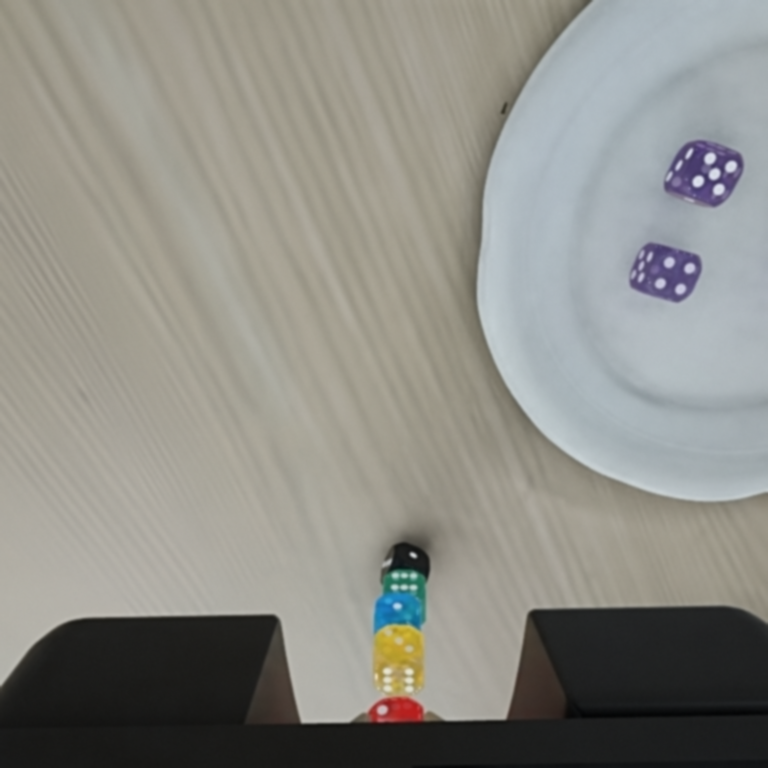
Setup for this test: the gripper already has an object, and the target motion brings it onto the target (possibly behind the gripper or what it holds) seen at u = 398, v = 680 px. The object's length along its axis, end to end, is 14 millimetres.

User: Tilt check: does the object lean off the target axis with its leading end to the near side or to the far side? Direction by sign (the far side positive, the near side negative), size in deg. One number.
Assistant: -2

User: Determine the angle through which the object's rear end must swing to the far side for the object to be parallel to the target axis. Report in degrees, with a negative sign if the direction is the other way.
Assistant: -2

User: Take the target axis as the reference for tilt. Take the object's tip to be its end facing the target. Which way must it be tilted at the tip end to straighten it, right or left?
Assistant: right

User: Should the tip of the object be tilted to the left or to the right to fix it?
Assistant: The tip should be tilted to the right.

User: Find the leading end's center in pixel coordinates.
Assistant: (397, 714)

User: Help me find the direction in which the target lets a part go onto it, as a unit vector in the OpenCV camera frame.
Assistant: [0.04, -0.32, 0.95]

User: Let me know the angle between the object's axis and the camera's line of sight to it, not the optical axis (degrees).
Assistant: 51 degrees

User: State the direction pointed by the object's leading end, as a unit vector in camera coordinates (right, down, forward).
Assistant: [0.00, -0.36, 0.93]

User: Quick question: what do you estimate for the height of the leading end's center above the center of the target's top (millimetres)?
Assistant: 10 mm

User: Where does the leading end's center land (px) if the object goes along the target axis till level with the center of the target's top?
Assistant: (397, 682)

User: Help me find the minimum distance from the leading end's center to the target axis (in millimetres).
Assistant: 1 mm
